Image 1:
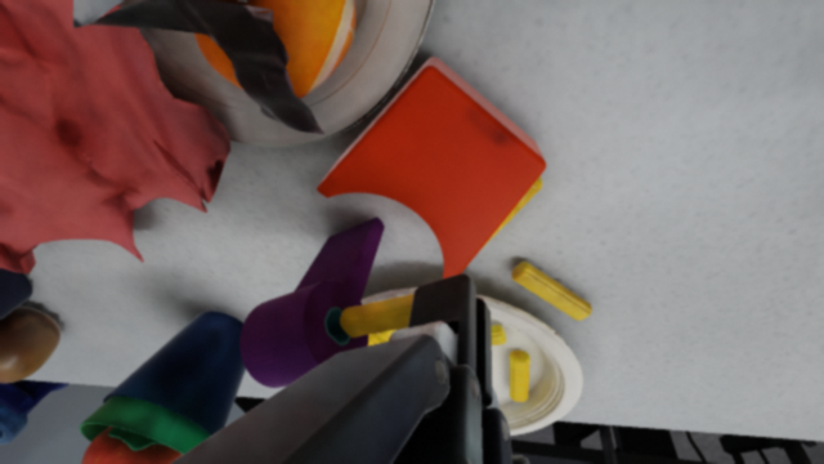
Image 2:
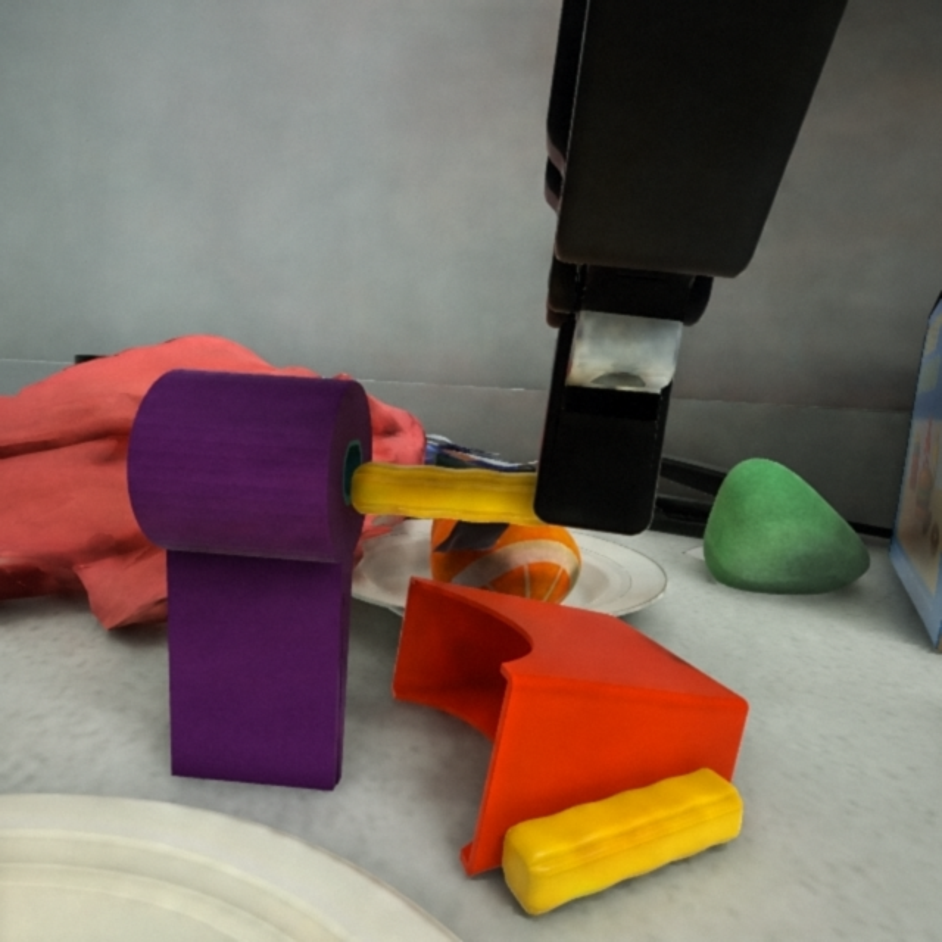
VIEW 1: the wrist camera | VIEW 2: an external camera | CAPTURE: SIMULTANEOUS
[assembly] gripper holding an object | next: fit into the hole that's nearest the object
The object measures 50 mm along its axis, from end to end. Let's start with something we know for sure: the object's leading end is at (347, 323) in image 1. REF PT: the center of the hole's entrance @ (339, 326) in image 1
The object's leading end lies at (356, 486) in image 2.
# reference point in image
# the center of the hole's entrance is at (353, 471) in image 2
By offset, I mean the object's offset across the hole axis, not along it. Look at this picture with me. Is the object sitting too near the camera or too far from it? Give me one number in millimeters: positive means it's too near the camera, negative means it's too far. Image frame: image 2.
+1.8 mm
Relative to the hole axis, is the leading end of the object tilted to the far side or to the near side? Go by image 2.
Far side
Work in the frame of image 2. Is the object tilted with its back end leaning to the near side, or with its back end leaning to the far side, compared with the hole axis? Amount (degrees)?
3 deg to the near side
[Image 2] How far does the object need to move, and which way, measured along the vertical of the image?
3.0 mm toward the top
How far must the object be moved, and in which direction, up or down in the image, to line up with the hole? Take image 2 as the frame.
3.0 mm up
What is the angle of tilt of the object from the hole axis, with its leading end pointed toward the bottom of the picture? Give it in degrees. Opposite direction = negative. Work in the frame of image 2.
0
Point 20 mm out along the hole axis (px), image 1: (377, 315)
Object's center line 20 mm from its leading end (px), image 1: (386, 315)
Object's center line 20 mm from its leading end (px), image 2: (449, 492)
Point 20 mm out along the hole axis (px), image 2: (444, 478)
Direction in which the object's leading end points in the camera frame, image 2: [-0.99, -0.07, 0.10]
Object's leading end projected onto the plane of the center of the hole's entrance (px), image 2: (349, 485)
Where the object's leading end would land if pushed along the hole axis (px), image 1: (344, 324)
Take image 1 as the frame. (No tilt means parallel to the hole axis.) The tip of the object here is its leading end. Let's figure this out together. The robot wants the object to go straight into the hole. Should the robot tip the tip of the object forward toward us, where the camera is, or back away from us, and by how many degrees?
Back away from us, 2 degrees.
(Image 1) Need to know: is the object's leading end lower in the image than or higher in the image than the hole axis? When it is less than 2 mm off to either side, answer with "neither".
neither
